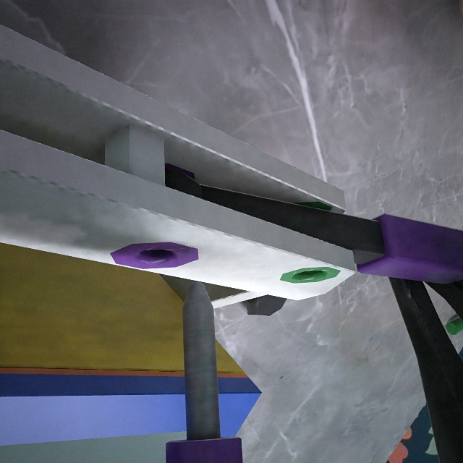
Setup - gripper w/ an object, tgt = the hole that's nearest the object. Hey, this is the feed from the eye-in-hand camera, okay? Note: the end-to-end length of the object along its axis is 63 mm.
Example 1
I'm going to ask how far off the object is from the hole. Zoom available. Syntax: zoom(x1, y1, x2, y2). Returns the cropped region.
zoom(60, 220, 290, 450)
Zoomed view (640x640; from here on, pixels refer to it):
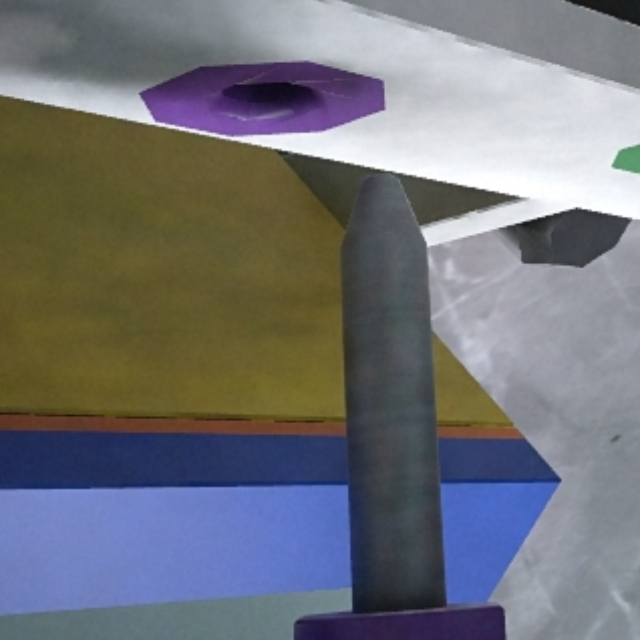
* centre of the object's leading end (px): (380, 176)
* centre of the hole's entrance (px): (266, 101)
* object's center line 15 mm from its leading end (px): (390, 397)
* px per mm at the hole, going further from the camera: 4.2
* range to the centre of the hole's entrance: 10.9 cm
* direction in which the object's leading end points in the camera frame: [-0.06, -0.94, 0.33]
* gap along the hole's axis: 7 mm
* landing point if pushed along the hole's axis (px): (376, 87)
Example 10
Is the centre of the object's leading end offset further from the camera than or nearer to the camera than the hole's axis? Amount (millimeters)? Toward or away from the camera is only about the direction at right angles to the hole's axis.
2 mm nearer
